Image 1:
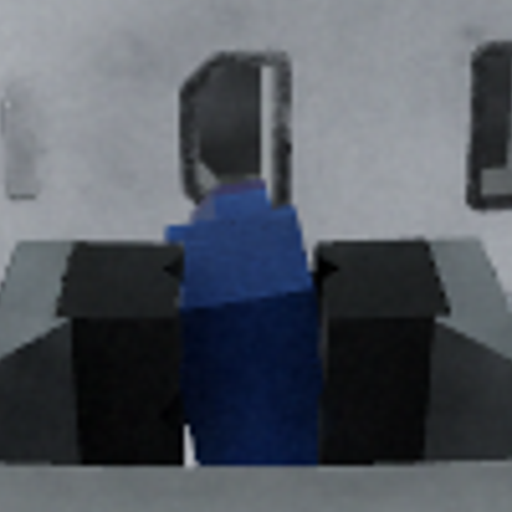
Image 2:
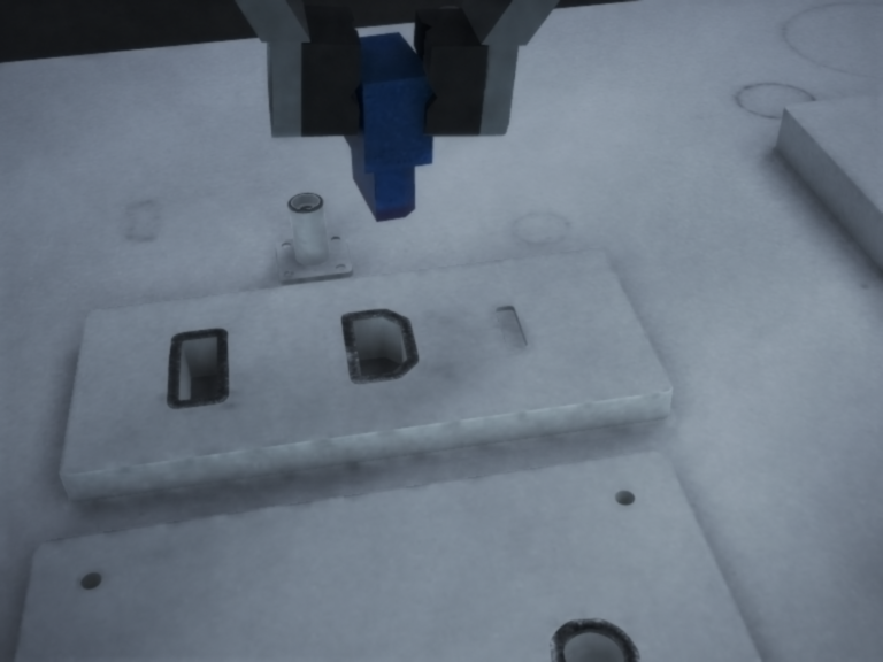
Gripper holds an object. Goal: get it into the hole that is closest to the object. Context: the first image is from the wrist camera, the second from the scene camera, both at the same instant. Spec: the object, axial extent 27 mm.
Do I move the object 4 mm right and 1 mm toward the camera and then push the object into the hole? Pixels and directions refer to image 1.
Not yet. Tilt the object's tail end 2° right, pivoting on its leading end. Then make that move, and slide it straight in.
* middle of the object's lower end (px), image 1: (238, 262)
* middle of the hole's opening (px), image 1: (235, 138)
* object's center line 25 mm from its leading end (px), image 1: (262, 389)
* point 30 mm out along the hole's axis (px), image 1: (267, 228)
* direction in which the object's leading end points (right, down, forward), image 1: [-0.06, -0.29, 0.96]
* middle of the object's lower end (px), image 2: (385, 196)
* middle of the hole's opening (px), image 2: (380, 343)
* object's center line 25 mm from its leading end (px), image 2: (379, 70)
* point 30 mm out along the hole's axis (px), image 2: (369, 221)
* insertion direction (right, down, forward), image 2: [0.03, 0.78, 0.63]
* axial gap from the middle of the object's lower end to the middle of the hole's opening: 34 mm
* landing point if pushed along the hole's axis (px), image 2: (395, 335)
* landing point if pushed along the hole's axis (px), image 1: (208, 155)
